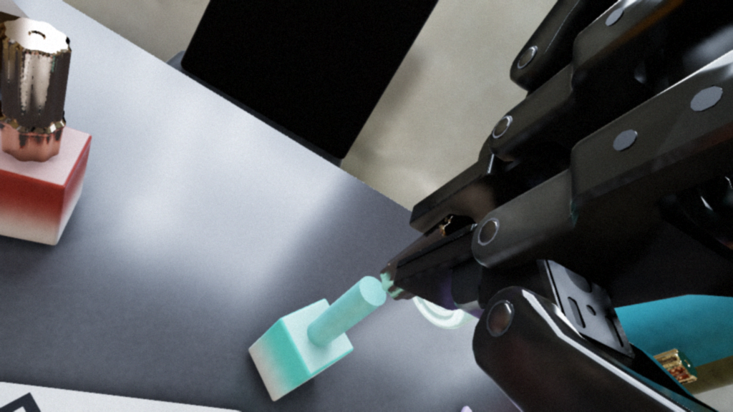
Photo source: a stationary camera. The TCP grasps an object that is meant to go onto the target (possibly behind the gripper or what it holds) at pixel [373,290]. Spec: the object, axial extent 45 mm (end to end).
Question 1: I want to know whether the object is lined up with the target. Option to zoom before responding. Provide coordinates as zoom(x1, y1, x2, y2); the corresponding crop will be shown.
zoom(350, 240, 450, 340)
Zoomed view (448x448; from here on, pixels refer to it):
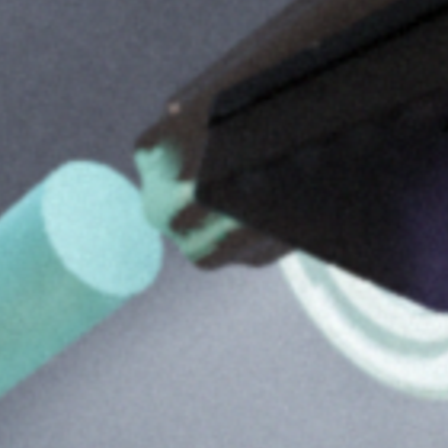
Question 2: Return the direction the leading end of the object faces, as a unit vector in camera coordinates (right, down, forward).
[-0.33, 0.41, 0.85]
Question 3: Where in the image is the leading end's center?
(221, 178)
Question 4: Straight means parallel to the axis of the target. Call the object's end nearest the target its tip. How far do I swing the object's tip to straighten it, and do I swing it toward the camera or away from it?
21°, toward the camera
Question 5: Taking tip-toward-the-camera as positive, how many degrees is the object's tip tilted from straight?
-21 degrees
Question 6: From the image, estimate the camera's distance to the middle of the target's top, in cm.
14.7 cm
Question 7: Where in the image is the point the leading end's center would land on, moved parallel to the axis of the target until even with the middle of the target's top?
(162, 223)
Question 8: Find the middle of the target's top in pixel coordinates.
(103, 226)
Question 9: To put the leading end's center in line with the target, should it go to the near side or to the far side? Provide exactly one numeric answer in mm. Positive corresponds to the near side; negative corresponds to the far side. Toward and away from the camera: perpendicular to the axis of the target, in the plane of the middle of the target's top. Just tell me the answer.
5.8
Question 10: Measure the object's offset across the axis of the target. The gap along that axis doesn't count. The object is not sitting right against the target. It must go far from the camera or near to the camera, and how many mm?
Near to the camera, by 5.8 mm.
